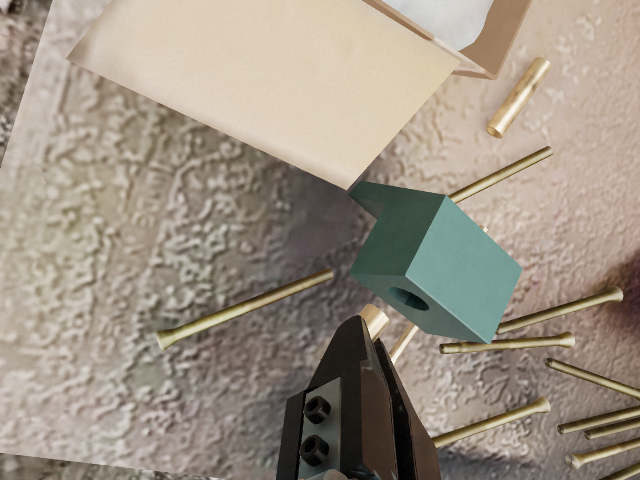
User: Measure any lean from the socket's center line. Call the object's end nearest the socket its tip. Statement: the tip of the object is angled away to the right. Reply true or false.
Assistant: true

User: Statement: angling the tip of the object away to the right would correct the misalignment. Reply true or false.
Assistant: false

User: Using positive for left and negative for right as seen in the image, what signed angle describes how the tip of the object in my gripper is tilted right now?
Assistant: -12°

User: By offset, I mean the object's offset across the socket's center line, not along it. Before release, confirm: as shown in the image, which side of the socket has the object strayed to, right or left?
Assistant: Left

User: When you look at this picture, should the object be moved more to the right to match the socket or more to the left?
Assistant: right

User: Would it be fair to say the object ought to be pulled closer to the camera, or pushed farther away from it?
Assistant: pushed

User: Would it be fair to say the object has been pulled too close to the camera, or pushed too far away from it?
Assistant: pulled

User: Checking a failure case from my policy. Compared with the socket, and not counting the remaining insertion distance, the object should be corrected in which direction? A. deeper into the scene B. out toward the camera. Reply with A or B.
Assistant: A
